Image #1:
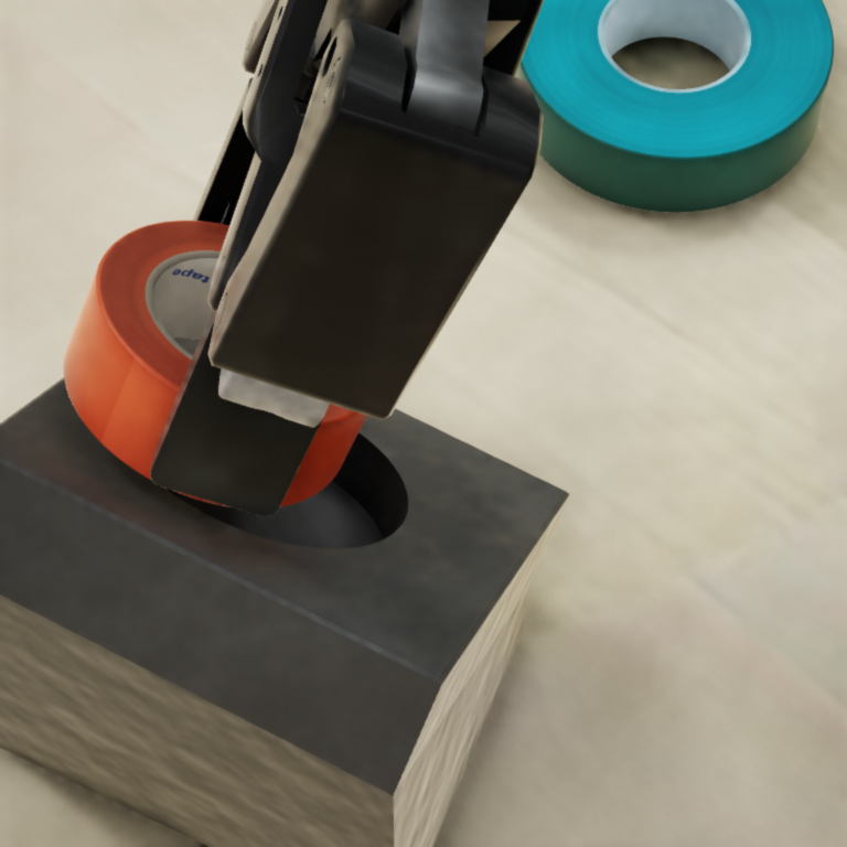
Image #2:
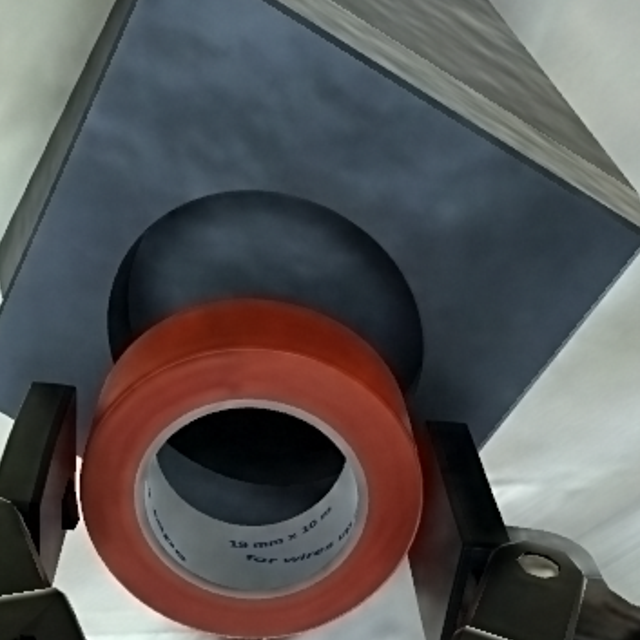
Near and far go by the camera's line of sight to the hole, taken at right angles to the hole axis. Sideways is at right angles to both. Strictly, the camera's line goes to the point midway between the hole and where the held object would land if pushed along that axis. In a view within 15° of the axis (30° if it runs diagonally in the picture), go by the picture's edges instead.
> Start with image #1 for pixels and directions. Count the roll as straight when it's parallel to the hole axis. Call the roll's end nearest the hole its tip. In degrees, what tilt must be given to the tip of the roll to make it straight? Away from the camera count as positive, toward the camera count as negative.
-11°
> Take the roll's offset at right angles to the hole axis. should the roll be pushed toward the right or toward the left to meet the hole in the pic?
toward the right
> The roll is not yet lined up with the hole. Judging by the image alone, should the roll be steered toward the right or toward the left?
Toward the right
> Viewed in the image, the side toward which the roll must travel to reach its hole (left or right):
Right
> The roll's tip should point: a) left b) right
b
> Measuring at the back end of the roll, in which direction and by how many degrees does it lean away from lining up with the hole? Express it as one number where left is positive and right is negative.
-4°
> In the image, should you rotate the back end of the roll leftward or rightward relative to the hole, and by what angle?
Leftward, 4°
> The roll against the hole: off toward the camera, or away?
toward the camera
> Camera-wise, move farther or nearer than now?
Farther
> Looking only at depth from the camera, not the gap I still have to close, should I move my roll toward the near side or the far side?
Toward the far side.
